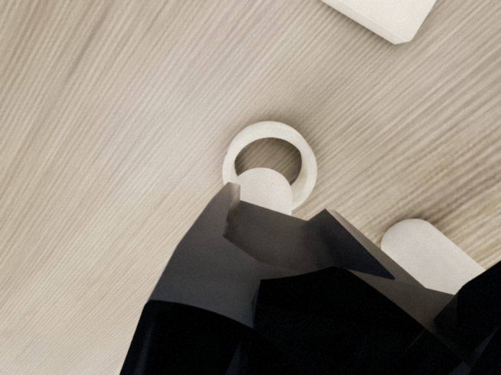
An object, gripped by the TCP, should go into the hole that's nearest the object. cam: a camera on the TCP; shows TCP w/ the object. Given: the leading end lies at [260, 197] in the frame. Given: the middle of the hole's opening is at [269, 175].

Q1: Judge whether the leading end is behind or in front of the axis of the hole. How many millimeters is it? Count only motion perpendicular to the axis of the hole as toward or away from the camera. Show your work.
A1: Leading end at [260, 197], hole at [269, 175]
Gap along the axis ≈ 14.7 mm
Pushed straight in, it lands at [259, 182]
Its miss has a component of 6.4 px away from the viewer
Scale that way ≈ 2.13 px/mm
Offset = 6.4 / 2.13 = 3.0 mm
=> Behind, 3.0 mm
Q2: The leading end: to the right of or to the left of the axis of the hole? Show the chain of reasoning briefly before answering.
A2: Leading end at [260, 197], hole at [269, 175]
Gap along the axis ≈ 14.7 mm
Pushed straight in, it lands at [259, 182]
Its miss has a component of 10.4 px to the left
Scale that way ≈ 2.3 px/mm
Offset = 10.4 / 2.3 = 4.5 mm
=> Left
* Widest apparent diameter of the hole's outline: 76 px
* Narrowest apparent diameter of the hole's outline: 71 px
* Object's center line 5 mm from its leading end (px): [260, 202]
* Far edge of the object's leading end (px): [263, 224]
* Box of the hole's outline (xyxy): [232, 137, 307, 208]
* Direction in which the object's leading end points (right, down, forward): [0.00, -0.39, 0.92]
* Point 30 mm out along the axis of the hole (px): [274, 208]
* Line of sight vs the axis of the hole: 21°
